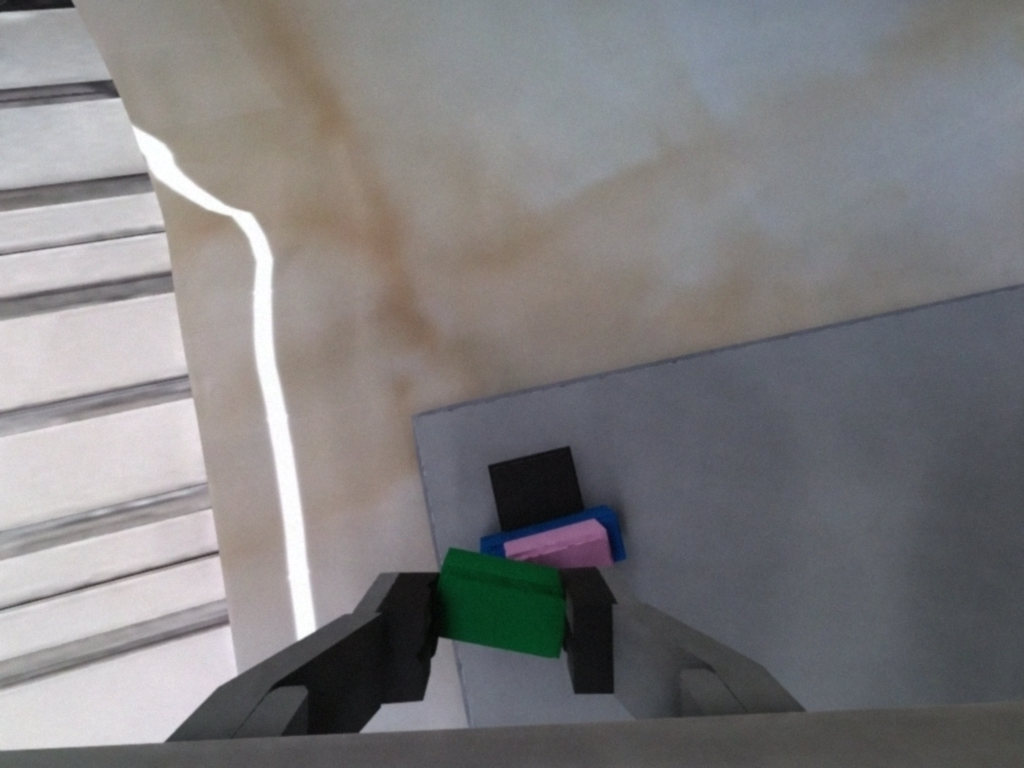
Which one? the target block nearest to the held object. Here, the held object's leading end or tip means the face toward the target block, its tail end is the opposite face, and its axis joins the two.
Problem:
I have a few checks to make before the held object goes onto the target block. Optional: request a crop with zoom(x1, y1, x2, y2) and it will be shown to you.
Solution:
zoom(330, 358, 740, 768)
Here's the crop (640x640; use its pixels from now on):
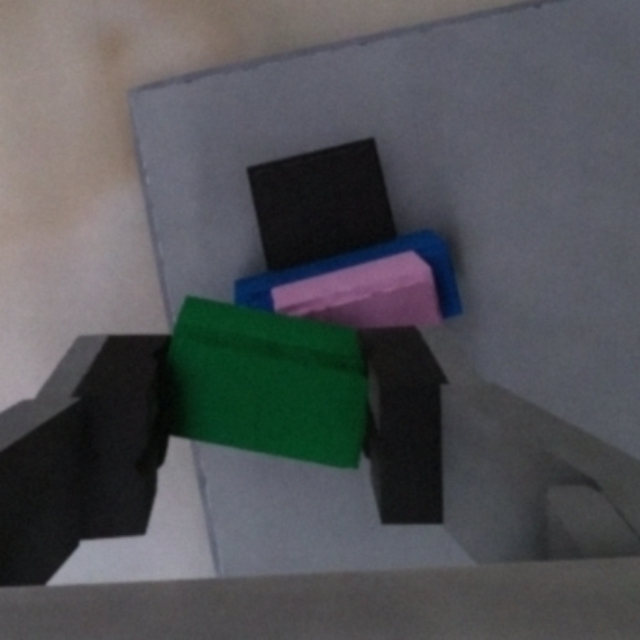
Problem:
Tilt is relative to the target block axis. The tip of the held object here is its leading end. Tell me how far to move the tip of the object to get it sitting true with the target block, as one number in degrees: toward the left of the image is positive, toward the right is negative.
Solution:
4°
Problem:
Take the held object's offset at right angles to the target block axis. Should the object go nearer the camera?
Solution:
No
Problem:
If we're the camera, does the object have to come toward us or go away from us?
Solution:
away from us
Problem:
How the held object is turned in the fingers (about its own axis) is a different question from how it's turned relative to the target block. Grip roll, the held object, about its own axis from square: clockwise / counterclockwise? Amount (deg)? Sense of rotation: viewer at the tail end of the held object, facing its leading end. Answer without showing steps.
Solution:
Clockwise, 12°
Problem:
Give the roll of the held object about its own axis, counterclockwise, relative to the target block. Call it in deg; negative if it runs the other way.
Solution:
-24
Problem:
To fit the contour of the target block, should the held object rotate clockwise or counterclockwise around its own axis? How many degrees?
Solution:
Counterclockwise, 24°
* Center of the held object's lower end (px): (266, 359)
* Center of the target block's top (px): (366, 334)
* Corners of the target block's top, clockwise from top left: (282, 317), (430, 277), (447, 350), (297, 394)
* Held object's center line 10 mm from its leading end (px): (266, 398)
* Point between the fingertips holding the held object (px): (264, 368)
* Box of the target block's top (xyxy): [282, 277, 447, 394]
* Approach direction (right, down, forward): [-0.10, 0.10, 0.99]
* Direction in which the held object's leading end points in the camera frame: [-0.04, 0.08, 1.00]
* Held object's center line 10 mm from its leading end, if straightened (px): (270, 397)
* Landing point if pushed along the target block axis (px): (263, 339)
